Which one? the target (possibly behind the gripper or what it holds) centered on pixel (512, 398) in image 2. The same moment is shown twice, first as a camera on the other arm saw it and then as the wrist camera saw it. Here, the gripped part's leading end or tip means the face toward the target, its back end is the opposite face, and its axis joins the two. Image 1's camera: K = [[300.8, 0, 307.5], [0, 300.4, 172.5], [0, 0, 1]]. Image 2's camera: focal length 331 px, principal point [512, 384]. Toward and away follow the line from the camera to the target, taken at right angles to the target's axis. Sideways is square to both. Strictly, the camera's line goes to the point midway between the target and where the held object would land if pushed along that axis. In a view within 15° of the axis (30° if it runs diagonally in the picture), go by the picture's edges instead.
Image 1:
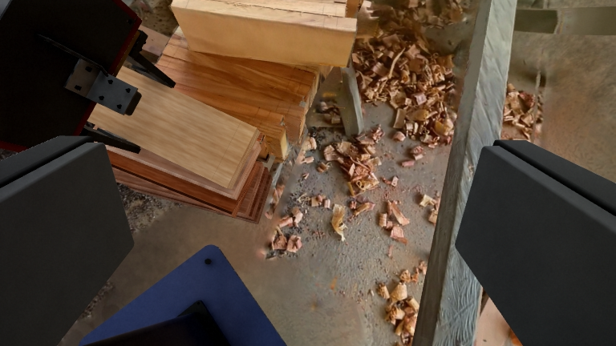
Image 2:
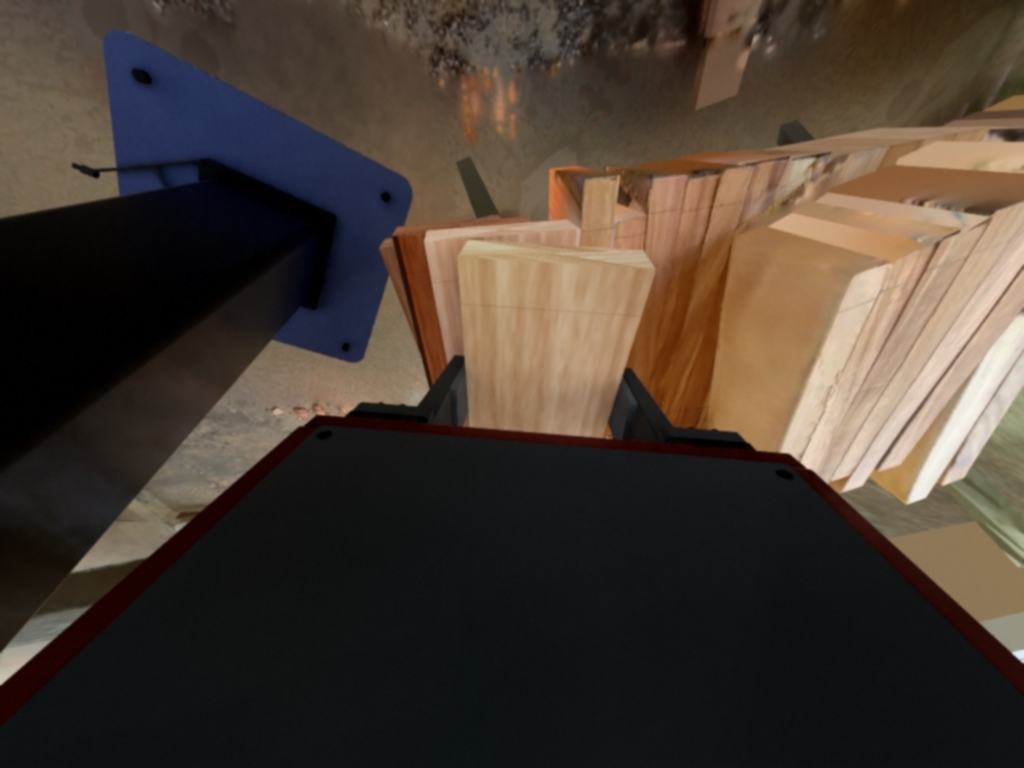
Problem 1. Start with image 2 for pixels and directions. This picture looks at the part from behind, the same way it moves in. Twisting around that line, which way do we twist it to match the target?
Counterclockwise.

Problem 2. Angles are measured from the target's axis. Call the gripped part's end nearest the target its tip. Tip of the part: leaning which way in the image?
Right

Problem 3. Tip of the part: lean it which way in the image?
Left

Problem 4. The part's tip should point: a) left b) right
a

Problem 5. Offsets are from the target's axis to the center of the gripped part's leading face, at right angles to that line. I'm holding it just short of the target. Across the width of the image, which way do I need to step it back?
To the left.

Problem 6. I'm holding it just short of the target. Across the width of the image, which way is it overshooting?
To the right.
